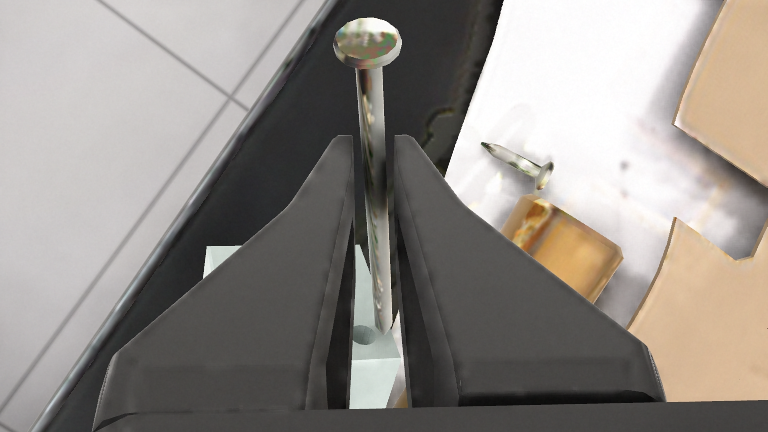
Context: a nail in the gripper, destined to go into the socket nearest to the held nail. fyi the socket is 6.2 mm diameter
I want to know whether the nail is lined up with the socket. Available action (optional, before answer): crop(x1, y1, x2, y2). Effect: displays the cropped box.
crop(320, 230, 460, 370)
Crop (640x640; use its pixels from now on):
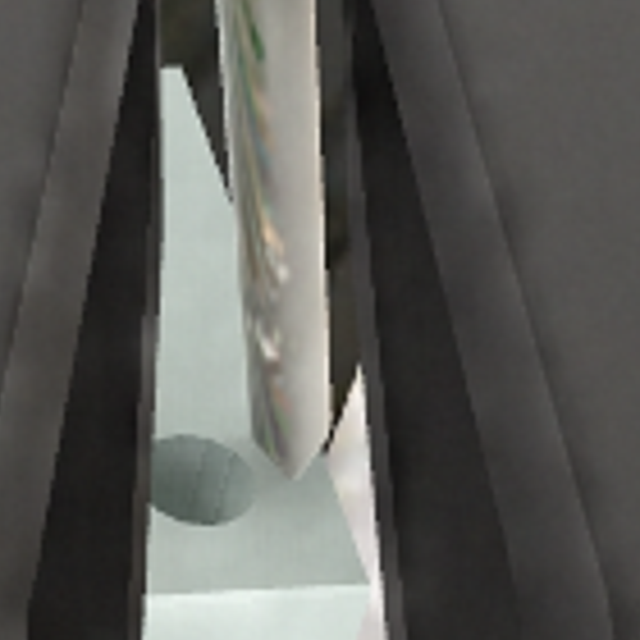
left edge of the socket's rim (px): [135, 462]
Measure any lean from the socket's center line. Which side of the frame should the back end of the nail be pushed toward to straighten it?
Right
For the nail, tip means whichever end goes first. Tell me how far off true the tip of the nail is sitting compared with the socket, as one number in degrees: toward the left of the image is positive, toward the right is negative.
-10°
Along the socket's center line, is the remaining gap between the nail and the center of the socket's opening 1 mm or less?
yes
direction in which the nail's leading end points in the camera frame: [0.03, 0.60, 0.80]
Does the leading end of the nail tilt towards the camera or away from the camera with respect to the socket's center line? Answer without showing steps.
away
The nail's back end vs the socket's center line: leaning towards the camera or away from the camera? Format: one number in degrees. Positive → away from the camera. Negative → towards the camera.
-19
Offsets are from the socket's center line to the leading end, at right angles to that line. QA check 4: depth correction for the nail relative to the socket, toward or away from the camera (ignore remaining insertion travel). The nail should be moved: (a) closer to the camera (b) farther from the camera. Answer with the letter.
a
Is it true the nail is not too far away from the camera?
No
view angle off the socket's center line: 46°
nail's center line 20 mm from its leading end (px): [280, 257]
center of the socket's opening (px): [195, 479]
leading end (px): [292, 473]
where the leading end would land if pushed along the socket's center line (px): [290, 481]
